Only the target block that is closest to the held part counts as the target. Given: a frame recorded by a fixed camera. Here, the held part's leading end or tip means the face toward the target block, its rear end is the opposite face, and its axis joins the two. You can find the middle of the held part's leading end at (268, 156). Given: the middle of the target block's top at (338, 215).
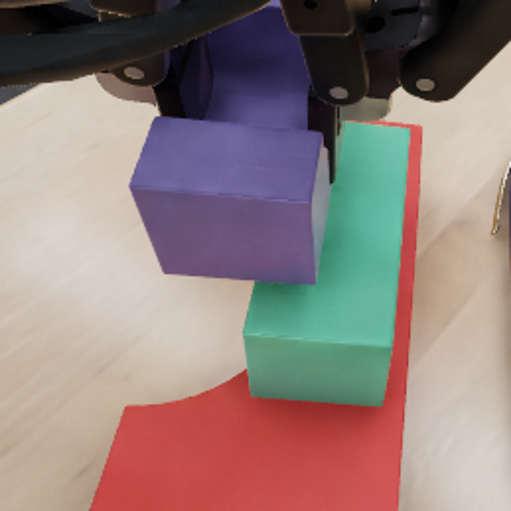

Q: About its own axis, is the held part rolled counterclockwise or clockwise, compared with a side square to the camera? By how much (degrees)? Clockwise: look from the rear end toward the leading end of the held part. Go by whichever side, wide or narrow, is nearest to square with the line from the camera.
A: 14.9° clockwise

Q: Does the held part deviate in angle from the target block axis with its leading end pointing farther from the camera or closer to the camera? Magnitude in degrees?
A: 5.5° farther

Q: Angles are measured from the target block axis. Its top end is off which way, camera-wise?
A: Toward the camera.

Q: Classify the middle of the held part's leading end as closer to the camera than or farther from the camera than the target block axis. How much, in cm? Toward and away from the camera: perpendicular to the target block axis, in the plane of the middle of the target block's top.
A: 1.46 cm farther

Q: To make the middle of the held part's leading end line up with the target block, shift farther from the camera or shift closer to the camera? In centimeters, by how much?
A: 1.46 cm closer

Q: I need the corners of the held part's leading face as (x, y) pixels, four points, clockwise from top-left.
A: (229, 52), (350, 64), (317, 287), (161, 275)

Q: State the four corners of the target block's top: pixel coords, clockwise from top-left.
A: (293, 113), (411, 125), (395, 346), (240, 335)

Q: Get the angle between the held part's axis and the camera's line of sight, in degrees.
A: 36.0

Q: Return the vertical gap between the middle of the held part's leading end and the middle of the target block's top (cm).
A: 0.92

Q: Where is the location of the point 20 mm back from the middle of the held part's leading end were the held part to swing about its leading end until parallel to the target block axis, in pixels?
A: (265, 105)

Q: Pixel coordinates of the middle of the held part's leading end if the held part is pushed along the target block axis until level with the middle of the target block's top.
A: (270, 177)
